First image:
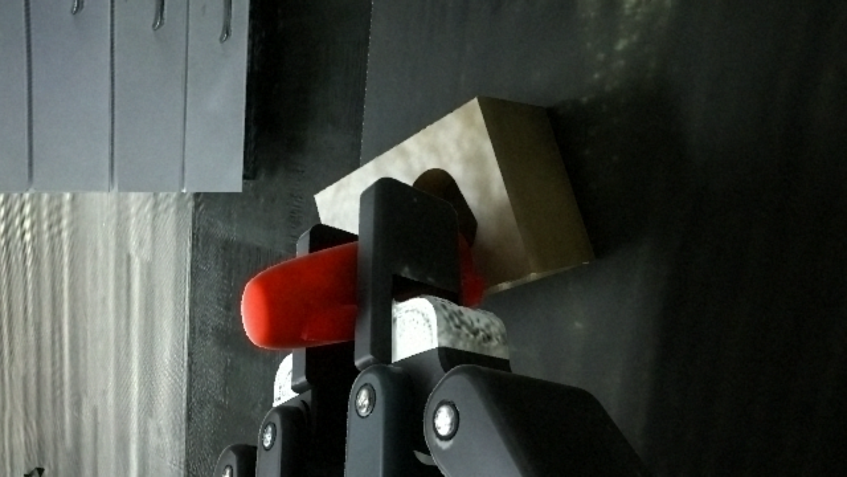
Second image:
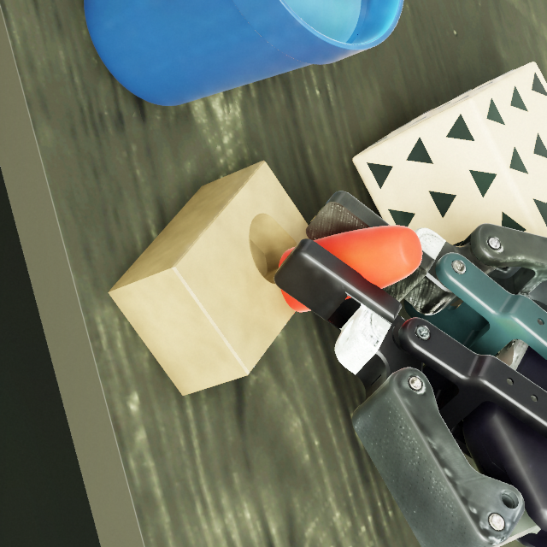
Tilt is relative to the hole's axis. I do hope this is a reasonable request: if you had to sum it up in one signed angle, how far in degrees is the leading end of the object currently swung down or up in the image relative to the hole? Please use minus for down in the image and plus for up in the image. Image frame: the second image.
+2.5°
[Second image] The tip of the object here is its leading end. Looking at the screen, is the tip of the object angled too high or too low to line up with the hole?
Too high
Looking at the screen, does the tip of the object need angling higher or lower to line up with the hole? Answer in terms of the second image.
Lower
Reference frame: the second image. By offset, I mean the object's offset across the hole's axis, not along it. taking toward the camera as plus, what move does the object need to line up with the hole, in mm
+5.9 mm
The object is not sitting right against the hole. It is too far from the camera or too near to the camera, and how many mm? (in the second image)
Too far from the camera, by 5.9 mm.
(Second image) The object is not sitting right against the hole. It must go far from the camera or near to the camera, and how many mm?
Near to the camera, by 5.9 mm.
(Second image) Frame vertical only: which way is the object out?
Toward the bottom
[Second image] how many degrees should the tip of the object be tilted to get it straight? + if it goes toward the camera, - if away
+4.9°
